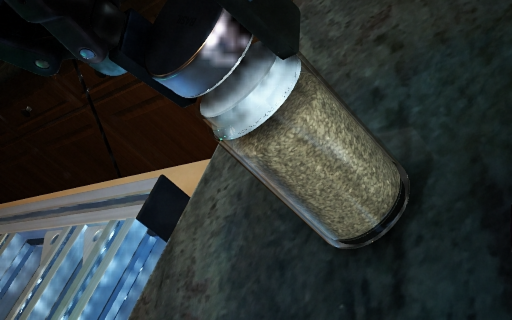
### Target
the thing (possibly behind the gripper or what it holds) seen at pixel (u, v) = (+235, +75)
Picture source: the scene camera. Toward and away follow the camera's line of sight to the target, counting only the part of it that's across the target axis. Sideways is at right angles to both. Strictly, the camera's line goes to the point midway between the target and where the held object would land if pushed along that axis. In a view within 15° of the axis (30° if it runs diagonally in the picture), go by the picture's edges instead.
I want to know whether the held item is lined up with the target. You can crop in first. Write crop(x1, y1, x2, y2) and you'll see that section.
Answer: crop(110, 0, 300, 190)
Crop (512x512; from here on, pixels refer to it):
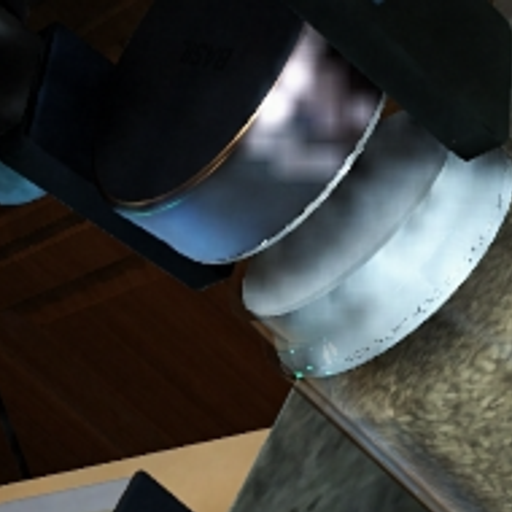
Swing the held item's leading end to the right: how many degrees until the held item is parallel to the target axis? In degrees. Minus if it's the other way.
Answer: -10
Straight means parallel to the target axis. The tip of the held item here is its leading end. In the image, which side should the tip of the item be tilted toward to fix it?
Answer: Left
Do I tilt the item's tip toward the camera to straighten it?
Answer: Yes.
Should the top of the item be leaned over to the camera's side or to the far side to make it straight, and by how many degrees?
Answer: To the far side, 12 degrees.
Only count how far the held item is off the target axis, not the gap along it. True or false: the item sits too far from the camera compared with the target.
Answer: True
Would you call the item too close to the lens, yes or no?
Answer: No
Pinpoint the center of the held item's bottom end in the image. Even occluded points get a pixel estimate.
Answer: x=279, y=114
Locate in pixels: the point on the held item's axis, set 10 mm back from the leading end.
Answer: x=222, y=74
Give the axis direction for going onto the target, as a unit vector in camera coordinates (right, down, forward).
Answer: [0.64, 0.61, 0.47]
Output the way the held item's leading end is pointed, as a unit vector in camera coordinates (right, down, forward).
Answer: [0.68, 0.39, 0.62]
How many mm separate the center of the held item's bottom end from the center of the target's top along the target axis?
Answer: 11.3 mm
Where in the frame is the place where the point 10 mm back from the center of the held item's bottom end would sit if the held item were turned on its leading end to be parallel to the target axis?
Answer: x=227, y=60
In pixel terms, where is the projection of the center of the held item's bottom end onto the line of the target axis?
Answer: x=280, y=142
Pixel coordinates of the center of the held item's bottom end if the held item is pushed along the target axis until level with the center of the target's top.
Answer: x=336, y=173
